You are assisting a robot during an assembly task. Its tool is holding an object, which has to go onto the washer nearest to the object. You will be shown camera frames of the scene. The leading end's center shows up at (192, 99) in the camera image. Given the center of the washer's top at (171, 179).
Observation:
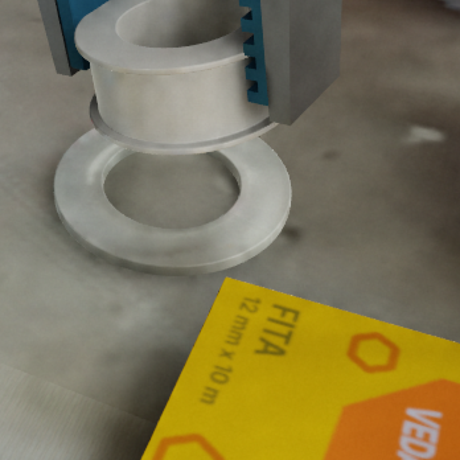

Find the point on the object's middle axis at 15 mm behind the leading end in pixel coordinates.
(182, 20)

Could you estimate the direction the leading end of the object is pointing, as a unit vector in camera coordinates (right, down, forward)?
[0.16, 0.82, 0.55]

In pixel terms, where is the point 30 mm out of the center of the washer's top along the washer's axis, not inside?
(172, 61)

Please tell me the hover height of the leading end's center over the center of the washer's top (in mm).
33.1 mm

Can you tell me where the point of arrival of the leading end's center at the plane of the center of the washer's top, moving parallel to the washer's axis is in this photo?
(189, 234)

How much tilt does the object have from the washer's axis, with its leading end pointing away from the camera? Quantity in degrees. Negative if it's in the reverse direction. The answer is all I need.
-6

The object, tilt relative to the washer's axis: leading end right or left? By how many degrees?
Right, 7 degrees

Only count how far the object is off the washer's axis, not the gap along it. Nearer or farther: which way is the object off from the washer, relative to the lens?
Nearer
